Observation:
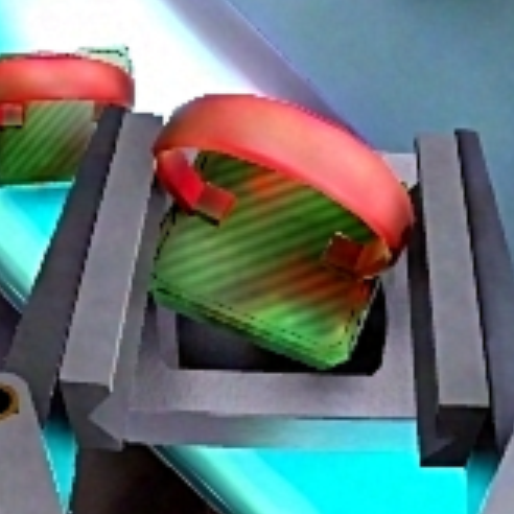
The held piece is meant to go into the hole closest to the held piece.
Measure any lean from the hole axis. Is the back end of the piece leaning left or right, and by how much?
Right, 4°
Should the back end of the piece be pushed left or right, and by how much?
Left, 4°
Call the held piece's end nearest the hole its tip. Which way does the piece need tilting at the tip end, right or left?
Right
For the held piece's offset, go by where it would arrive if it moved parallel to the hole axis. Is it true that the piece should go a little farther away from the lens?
No
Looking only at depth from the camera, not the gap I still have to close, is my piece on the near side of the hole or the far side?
It's on the far side.
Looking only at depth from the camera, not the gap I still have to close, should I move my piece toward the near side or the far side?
Toward the near side.
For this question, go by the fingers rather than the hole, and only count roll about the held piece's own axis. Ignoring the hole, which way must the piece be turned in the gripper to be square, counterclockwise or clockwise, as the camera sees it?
It must be turned counterclockwise in the gripper.
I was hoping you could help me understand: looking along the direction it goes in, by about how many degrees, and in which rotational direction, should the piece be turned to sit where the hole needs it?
20° counterclockwise
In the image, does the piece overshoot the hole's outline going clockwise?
Yes.
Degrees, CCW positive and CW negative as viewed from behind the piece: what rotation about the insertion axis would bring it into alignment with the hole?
20°
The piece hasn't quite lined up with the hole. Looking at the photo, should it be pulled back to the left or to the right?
It should be pulled back to the left.
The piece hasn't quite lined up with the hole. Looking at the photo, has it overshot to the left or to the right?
It has overshot to the right.
